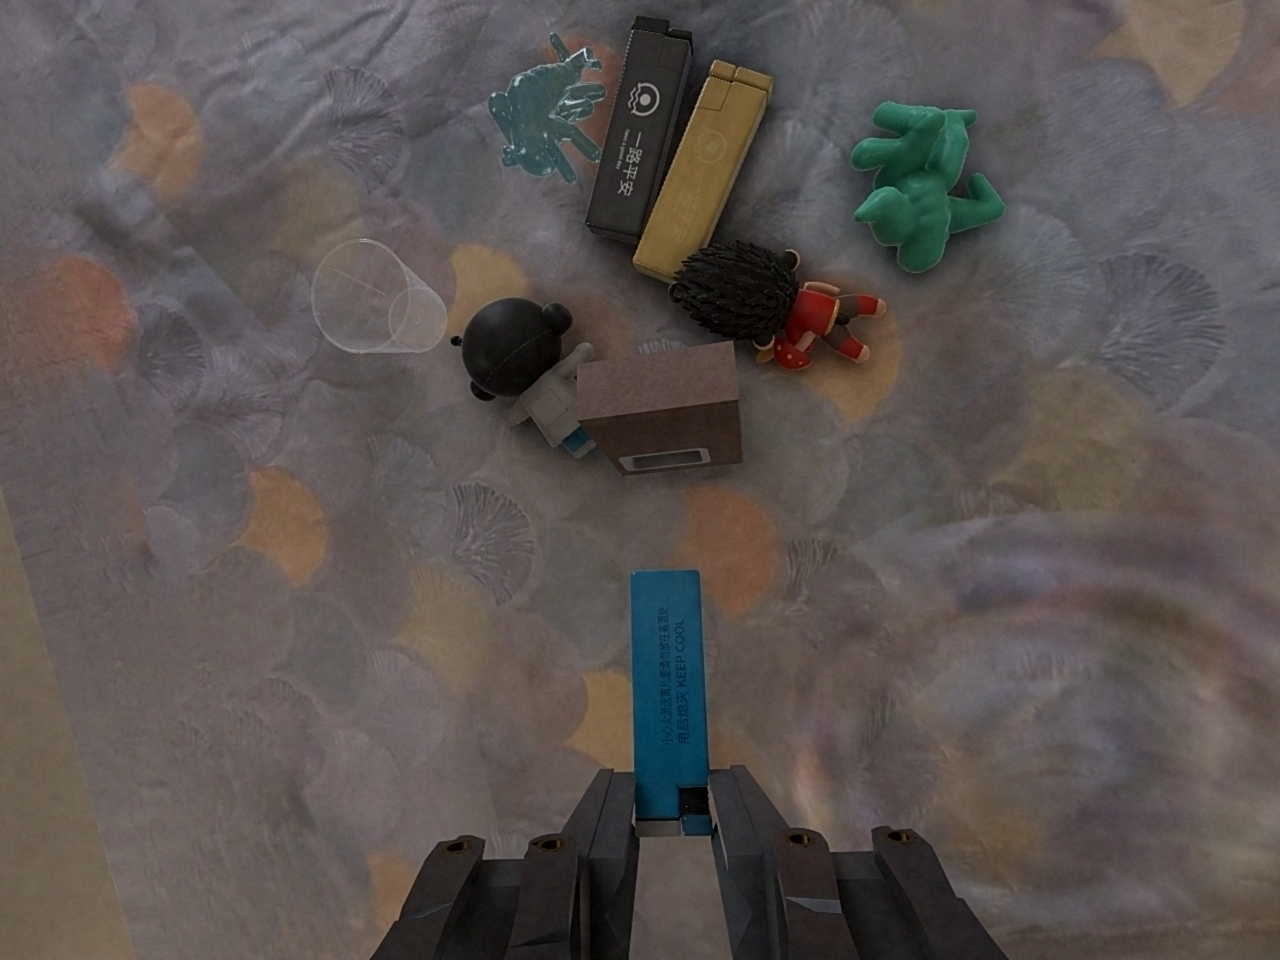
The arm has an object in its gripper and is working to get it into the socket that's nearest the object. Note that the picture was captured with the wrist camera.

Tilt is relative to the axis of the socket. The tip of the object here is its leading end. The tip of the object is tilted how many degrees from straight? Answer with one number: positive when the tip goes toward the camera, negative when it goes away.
+5.2°
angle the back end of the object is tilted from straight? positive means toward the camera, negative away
-5.2°
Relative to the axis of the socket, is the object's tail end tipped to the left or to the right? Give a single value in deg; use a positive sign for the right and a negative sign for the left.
-1.4
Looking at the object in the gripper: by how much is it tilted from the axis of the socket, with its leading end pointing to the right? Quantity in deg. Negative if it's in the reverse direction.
1.4
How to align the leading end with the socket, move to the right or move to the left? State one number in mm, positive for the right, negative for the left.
2.4
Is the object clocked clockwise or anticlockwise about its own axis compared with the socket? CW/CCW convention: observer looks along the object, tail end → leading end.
Clockwise
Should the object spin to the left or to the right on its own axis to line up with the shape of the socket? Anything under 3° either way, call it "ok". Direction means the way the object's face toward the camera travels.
Left
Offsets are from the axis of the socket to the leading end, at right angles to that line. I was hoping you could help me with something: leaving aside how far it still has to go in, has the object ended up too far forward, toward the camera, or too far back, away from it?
back
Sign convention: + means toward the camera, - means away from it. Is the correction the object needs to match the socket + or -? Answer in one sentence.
The correction is +.
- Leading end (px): (664, 570)
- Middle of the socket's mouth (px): (665, 460)
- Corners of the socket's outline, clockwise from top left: (625, 458), (699, 449), (703, 461), (633, 469)
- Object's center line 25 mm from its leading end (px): (667, 647)
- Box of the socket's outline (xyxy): [625, 449, 703, 469]
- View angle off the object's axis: 87.7°
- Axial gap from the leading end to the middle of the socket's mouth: 35.6 mm
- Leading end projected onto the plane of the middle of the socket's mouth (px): (659, 471)
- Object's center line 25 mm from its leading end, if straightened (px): (669, 647)
